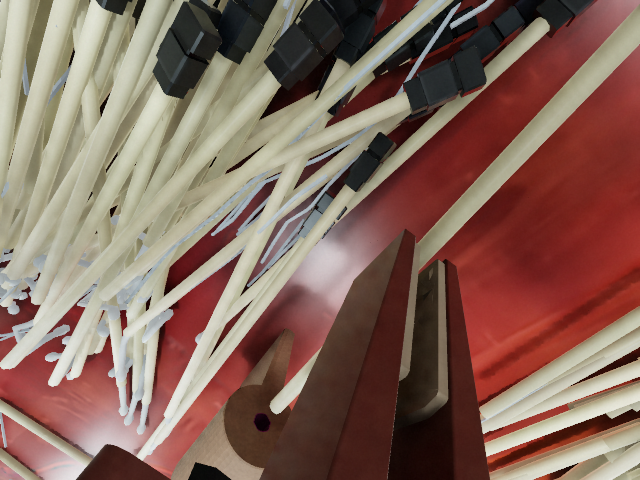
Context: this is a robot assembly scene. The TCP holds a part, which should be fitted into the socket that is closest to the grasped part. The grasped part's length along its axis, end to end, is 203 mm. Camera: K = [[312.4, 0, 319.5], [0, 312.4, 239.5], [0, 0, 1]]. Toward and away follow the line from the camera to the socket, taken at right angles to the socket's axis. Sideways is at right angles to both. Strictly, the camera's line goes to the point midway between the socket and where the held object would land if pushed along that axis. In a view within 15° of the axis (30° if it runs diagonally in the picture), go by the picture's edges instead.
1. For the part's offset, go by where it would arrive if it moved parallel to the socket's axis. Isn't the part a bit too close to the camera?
No
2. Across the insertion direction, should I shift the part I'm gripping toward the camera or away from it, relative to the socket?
I should shift it toward the camera.
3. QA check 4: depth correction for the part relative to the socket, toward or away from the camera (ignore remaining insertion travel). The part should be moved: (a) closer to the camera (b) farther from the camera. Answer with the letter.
a
